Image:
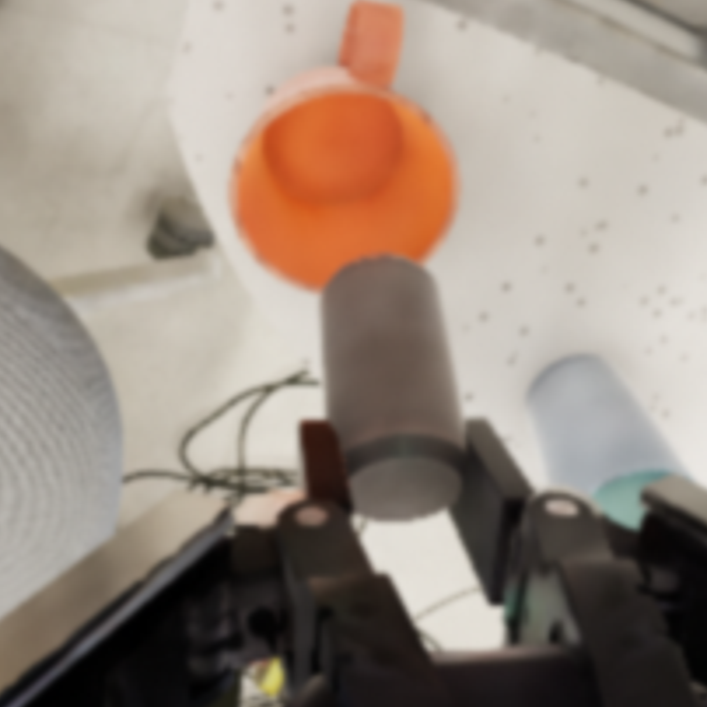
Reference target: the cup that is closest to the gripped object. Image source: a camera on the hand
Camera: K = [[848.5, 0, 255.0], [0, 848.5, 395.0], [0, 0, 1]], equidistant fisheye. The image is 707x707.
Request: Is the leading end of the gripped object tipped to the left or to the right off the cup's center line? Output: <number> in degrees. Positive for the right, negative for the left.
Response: 5

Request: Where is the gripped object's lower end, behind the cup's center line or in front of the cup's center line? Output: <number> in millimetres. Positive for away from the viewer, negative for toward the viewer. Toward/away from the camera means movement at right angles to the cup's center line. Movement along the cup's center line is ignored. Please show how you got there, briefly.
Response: Leading end at [378, 291], cup at [346, 196]
Gap along the axis ≈ 25.8 mm
Pushed straight in, it lands at [366, 240]
Its miss has a component of 46.9 px away from the viewer
Scale that way ≈ 3.56 px/mm
Offset = 46.9 / 3.56 = 13.2 mm
Answer: 13.2

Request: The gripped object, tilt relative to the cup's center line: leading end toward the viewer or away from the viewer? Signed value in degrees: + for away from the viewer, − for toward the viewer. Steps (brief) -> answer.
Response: Leading end at [378, 291]
50 mm back along its center line: [400, 475]
If it were straight, that would be at [412, 431]
The difference has a component of 45.1 px away from the viewer
At about 3.95 px/mm, that's 45.1 / 3.95 = 11.4 mm
Its back end leans asin(11.4 / 50) = 13° that way, so its leading end points toward the viewer
Answer: -13
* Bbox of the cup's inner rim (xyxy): [237, 93, 451, 289]
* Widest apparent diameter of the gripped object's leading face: 108 px
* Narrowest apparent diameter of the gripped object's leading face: 77 px
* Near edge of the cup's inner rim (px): [320, 96]
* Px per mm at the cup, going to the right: 4.0
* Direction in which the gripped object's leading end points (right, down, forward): [0.01, -0.78, 0.62]
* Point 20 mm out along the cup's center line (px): [354, 232]
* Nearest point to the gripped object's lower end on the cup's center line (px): [357, 244]
